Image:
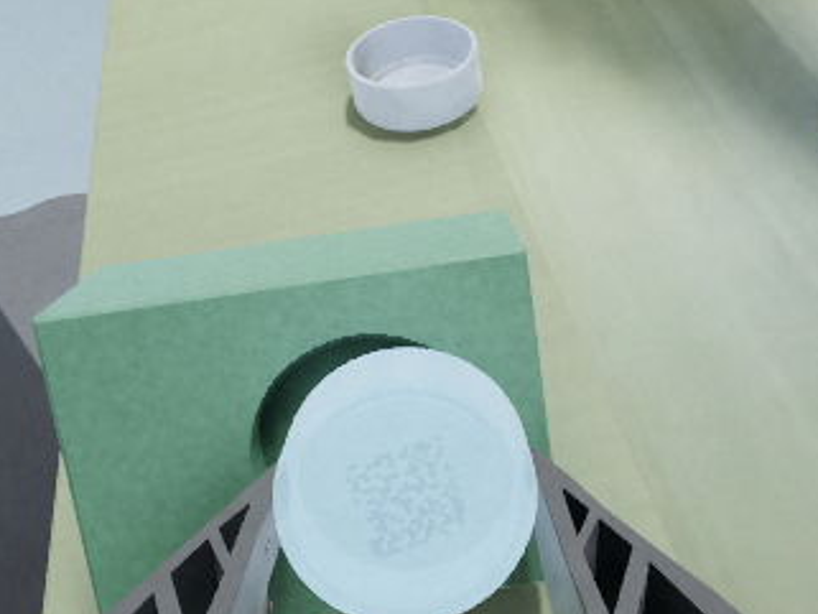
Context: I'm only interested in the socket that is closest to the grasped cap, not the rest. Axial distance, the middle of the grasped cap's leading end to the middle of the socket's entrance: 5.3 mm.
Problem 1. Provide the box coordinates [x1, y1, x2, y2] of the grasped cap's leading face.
[284, 346, 528, 581]
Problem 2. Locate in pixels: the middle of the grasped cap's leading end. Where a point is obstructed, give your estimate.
(407, 465)
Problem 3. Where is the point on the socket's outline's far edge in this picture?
(368, 558)
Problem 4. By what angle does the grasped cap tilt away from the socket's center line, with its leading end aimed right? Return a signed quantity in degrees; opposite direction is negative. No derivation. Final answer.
1.2
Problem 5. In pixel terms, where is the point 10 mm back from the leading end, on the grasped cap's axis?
(406, 496)
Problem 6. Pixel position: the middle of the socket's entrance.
(371, 448)
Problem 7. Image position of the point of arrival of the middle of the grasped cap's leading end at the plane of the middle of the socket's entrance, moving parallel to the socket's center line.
(406, 448)
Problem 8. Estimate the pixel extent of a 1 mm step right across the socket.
7.2
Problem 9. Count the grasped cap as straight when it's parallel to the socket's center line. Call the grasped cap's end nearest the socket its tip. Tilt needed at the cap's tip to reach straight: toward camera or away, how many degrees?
Toward, 3.6°
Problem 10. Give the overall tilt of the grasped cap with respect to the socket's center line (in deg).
3.8°
